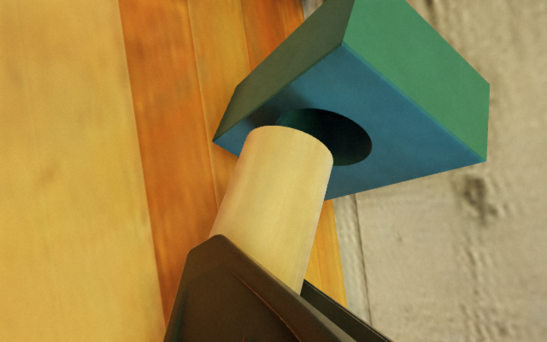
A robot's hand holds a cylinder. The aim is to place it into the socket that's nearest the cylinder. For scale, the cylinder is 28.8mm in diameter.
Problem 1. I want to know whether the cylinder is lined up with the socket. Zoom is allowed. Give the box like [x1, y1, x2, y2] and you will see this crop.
[130, 0, 430, 300]
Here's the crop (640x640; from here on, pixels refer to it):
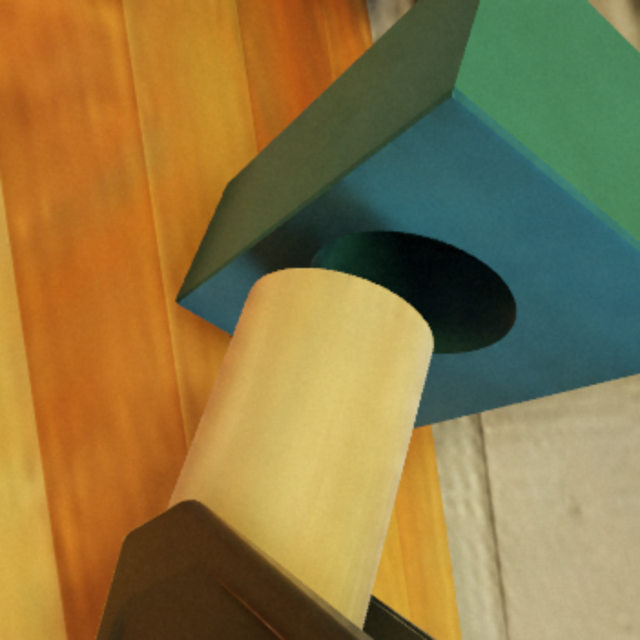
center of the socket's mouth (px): (409, 298)
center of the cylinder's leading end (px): (340, 321)
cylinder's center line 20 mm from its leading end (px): (302, 441)
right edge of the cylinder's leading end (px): (432, 348)
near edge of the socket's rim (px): (432, 238)
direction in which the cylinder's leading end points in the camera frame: [0.29, -0.87, 0.41]
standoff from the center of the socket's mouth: 9 mm
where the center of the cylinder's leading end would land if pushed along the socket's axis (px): (356, 272)
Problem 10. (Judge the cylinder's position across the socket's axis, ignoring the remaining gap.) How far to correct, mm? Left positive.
-9 mm
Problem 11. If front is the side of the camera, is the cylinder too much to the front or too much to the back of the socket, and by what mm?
Too much to the front, 3 mm.
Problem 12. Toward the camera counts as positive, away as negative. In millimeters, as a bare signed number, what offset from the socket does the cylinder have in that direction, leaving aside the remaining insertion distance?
3
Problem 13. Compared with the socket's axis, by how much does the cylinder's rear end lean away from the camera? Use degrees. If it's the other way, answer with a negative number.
1
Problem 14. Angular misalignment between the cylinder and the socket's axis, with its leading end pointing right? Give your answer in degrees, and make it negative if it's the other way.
-1
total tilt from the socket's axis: 1°
